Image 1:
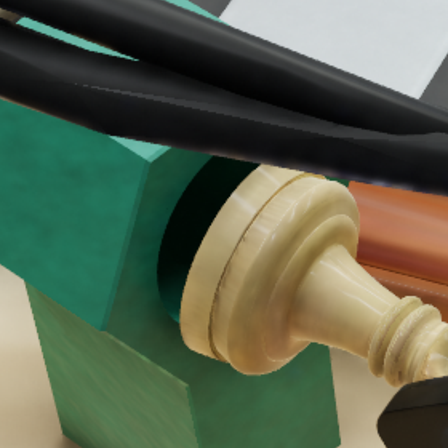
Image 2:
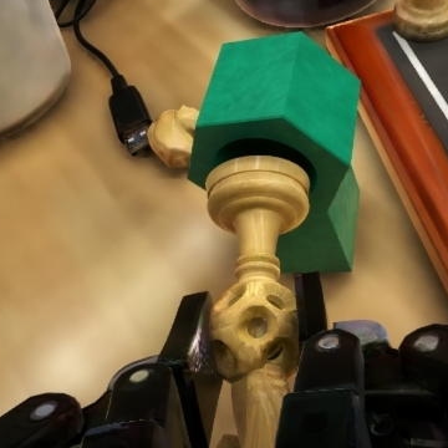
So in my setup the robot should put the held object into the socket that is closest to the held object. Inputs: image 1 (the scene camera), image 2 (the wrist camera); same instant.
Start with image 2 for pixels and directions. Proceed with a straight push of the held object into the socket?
No. Swing the held object's tail end 12° left and 3° to the near side, pivoting on its leading end. Shift the held object 1.3 mm right and 2.2 mm to the near side. Then push it straight in.
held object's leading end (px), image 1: (244, 253)
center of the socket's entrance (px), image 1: (238, 228)
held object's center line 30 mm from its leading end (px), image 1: (422, 350)
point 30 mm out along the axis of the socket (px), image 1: (391, 324)
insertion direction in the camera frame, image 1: [-0.70, -0.45, 0.56]
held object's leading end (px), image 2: (257, 185)
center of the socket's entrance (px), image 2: (264, 173)
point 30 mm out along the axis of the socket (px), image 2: (245, 259)
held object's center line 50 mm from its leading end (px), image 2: (260, 351)
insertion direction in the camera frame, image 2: [0.16, -0.75, 0.64]
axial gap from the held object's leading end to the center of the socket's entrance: 3.3 mm
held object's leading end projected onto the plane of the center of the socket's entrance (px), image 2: (259, 176)
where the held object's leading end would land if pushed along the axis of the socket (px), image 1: (228, 243)
